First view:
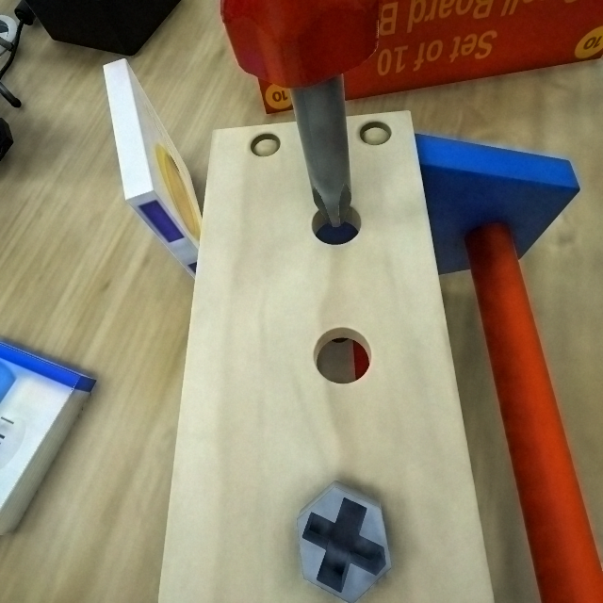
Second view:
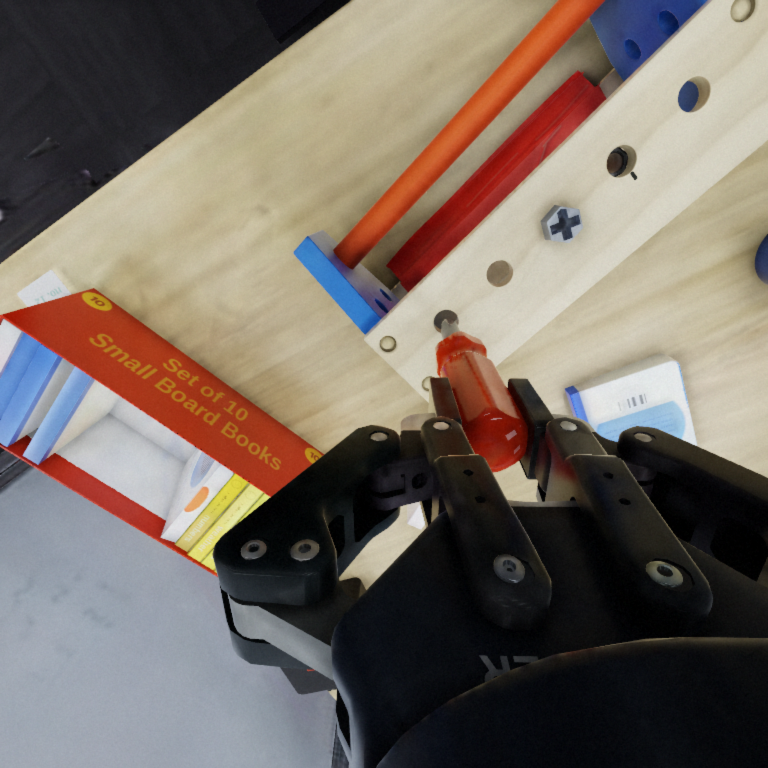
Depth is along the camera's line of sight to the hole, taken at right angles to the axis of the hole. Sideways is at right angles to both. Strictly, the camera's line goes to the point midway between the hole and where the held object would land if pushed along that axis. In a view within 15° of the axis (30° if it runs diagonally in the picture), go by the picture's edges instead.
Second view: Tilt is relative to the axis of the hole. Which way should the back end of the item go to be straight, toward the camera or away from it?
Toward the camera, by 3.1°.

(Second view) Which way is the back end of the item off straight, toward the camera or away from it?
Away from the camera, by 3.1°.
